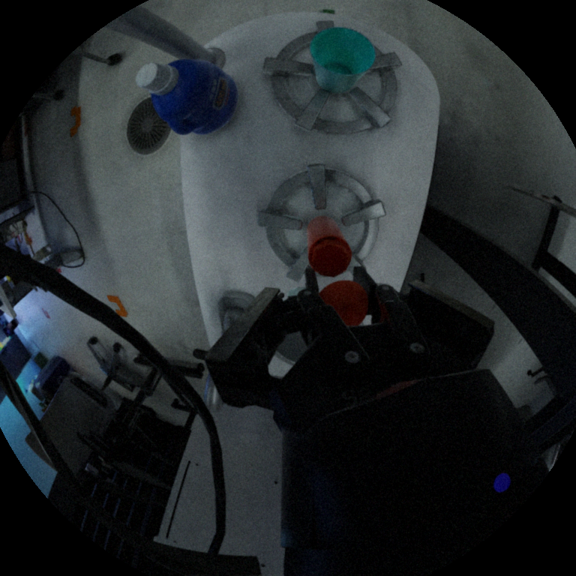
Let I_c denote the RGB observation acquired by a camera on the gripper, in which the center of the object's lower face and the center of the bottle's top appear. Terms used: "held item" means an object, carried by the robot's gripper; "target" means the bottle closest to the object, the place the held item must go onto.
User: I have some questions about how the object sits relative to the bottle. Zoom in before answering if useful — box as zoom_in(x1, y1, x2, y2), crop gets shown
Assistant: zoom_in(270, 230, 400, 360)
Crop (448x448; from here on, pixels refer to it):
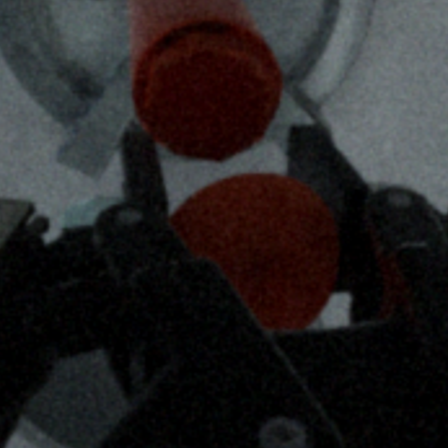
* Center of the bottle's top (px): (210, 105)
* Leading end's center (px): (246, 250)
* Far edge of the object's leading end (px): (254, 317)
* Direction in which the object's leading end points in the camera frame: [0.00, -0.55, 0.84]
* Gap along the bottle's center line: 33 mm
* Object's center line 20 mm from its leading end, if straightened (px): (256, 321)
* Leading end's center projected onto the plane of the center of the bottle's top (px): (232, 163)

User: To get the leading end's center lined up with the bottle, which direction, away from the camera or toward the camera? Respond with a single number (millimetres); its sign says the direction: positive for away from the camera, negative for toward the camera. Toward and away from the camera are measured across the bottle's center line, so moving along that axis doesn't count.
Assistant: -15

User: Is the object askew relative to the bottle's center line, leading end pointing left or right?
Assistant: Left

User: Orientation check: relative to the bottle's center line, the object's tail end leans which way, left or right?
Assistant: Right
